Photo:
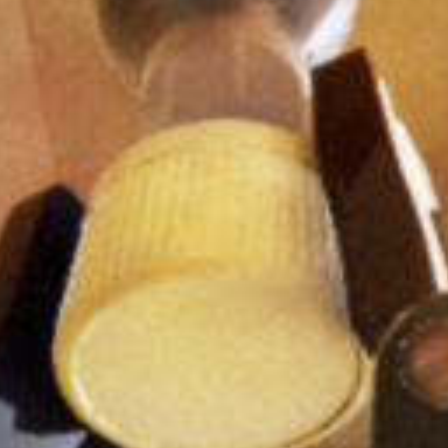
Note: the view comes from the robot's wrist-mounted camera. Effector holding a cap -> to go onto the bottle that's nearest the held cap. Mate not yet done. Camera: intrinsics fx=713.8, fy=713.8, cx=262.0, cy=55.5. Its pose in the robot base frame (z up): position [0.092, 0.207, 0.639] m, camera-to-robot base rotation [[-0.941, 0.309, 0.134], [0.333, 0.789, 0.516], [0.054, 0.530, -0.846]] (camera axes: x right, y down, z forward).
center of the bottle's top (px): [236, 178]
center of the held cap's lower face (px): [225, 231]
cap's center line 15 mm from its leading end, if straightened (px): [226, 338]
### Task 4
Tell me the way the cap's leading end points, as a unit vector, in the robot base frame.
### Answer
[-0.01, 0.02, -1.00]
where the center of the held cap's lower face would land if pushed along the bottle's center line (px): [224, 167]
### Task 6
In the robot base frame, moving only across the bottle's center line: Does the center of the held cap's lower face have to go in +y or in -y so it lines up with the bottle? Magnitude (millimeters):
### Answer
2.4 mm +y
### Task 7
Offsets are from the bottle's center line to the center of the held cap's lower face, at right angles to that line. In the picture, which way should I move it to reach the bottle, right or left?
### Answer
right
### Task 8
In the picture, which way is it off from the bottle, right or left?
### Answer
left
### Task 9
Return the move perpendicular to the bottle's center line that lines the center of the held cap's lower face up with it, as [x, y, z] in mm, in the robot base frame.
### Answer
[-0.8, 2.4, 0.0]
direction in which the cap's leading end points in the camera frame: [-0.04, -0.51, 0.86]
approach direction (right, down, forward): [-0.05, -0.53, 0.85]
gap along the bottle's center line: 11.7 mm
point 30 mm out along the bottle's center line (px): [242, 378]
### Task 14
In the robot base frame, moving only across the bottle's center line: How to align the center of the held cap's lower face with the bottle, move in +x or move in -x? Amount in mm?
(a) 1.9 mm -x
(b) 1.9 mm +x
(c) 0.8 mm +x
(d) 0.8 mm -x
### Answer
d
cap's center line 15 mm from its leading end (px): [224, 336]
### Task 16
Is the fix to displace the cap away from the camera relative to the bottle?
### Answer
Yes
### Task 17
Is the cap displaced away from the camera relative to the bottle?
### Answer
No
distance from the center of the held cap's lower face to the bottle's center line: 2.5 mm
